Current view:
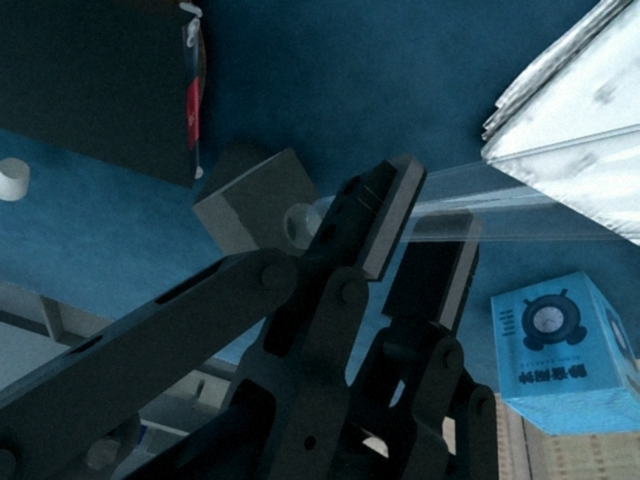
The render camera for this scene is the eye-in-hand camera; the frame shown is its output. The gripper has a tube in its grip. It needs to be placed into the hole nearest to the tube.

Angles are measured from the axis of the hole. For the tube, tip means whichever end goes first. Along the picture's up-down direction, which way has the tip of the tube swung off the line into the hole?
Upward

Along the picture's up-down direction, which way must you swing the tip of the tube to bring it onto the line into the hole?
Downward

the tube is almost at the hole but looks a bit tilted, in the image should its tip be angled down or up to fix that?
its tip should be angled down.

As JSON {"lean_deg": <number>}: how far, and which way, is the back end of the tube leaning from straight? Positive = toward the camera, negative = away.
{"lean_deg": 10.0}

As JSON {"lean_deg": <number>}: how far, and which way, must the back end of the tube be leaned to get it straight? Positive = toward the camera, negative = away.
{"lean_deg": -10.0}

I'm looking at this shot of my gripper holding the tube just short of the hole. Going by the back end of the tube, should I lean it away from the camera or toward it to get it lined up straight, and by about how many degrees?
Away from the camera, 10.0°

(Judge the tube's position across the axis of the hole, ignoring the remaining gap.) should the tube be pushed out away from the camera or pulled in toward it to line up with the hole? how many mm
pushed out away from the camera, 3.0 mm

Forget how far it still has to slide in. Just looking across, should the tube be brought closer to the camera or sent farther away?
farther away
